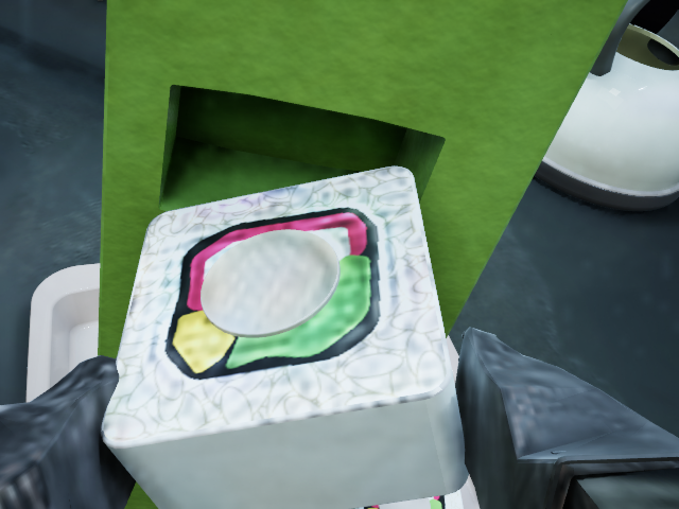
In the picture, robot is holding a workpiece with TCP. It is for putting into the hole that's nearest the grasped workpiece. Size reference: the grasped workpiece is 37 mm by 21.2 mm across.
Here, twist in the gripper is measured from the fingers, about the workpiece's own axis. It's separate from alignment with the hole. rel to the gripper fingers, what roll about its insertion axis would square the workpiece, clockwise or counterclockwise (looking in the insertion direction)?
clockwise
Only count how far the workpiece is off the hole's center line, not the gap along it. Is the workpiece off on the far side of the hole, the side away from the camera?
Yes
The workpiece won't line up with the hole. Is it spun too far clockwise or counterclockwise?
It's spun 26° too far counterclockwise.
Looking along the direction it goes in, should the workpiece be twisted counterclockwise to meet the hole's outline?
No.
